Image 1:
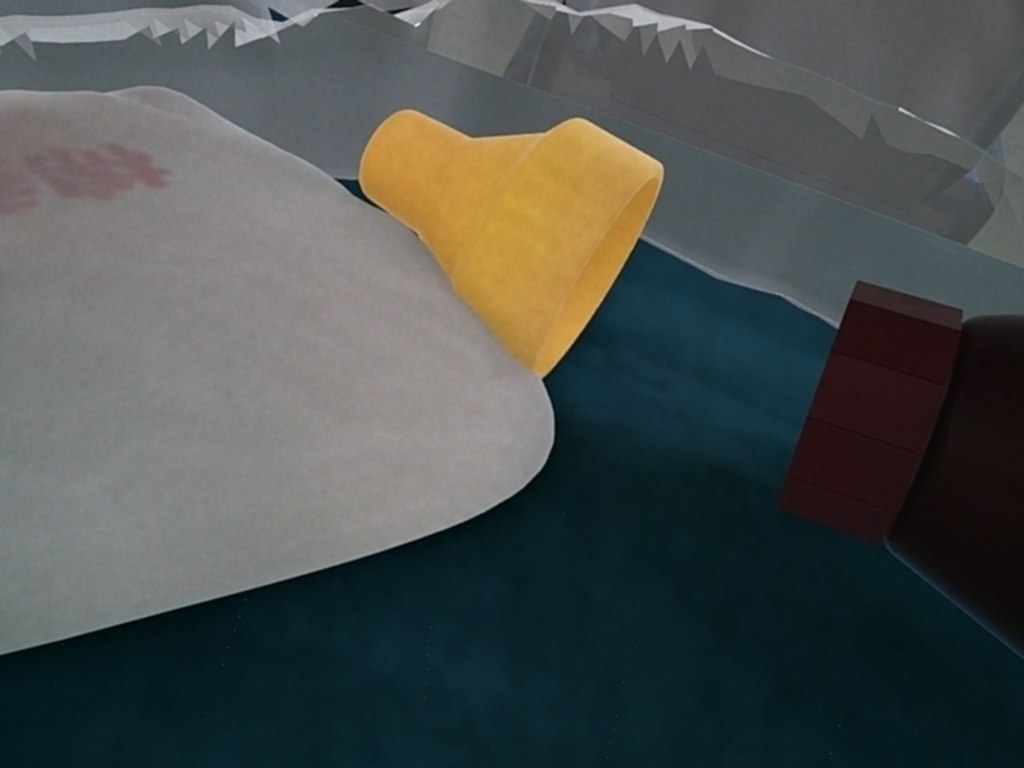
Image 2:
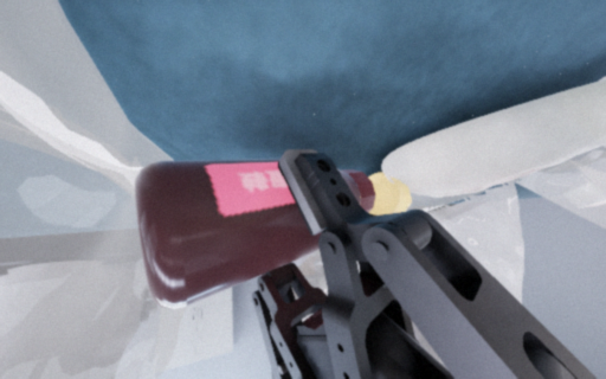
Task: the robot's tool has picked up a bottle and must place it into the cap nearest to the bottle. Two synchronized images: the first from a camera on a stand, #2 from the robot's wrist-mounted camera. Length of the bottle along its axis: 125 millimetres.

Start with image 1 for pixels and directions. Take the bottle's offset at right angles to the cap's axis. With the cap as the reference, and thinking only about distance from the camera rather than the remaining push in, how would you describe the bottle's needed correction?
Further from the camera

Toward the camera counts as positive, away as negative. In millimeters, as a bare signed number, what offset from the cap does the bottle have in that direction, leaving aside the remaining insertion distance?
8.3

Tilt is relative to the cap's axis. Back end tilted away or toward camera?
toward

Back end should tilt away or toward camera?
away
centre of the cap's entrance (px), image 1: [598, 278]
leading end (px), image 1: [816, 396]
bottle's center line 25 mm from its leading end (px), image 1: [985, 452]
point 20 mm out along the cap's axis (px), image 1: [700, 340]
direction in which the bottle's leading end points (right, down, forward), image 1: [-0.90, -0.32, 0.31]
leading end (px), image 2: [353, 193]
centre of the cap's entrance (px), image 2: [377, 195]
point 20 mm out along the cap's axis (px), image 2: [362, 192]
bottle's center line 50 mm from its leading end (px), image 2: [302, 204]
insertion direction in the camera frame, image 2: [0.83, 0.13, 0.54]
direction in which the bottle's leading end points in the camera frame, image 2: [0.78, -0.12, 0.62]
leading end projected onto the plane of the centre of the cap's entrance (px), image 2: [384, 199]
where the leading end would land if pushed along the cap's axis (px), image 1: [597, 265]

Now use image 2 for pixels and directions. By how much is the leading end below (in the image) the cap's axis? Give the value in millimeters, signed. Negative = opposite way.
2.1

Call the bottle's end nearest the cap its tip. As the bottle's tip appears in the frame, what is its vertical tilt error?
Tip tilted up

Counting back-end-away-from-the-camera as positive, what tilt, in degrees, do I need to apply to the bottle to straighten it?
7 degrees

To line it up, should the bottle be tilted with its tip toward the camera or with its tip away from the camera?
Tilt it 7° with its tip toward the camera.
